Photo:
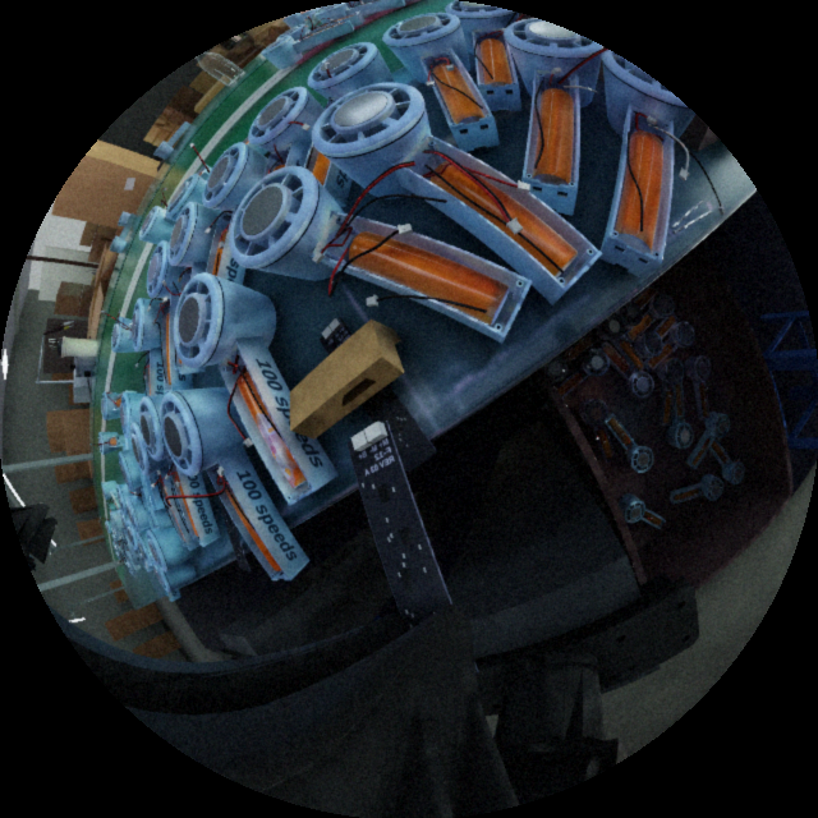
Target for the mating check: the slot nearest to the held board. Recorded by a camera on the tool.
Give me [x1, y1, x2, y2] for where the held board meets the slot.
[100, 310, 530, 740]
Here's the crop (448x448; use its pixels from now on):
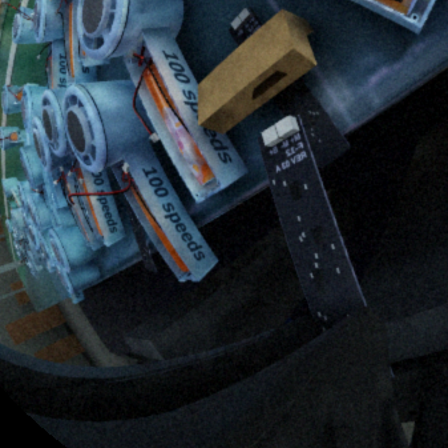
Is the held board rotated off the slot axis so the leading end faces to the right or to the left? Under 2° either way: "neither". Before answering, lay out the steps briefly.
Leading end at (273, 125)
50 mm back along its center line: (318, 267)
If it were straight, that would be at (308, 270)
The difference has a component of 10.4 px to the right
At about 3.4 px/mm, that's 10.4 / 3.4 = 3.1 mm
Its back end leans asin(3.1 / 50) = 4° that way, so its leading end points to the left
Final answer: Left
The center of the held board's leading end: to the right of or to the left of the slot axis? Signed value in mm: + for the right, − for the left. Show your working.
Leading end at (273, 125), slot at (265, 85)
Gap along the axis ≈ 23.9 mm
Pushed straight in, it lands at (263, 75)
Its miss has a component of 0.2 px to the left
Scale that way ≈ 2.45 px/mm
Offset = 0.2 / 2.45 = 0.1 mm
Final answer: -0.1
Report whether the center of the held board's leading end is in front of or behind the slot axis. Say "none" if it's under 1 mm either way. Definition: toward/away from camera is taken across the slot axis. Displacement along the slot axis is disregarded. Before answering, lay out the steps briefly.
Leading end at (273, 125), slot at (265, 85)
Gap along the axis ≈ 23.9 mm
Pushed straight in, it lands at (263, 75)
Its miss has a component of 9.8 px toward the viewer
Scale that way ≈ 1.64 px/mm
Offset = 9.8 / 1.64 = 6.0 mm
Final answer: In front
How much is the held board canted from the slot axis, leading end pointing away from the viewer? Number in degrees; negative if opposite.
-8
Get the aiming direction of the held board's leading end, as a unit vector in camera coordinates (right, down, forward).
[-0.32, -0.84, 0.43]
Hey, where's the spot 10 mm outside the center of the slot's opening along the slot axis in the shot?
(269, 104)
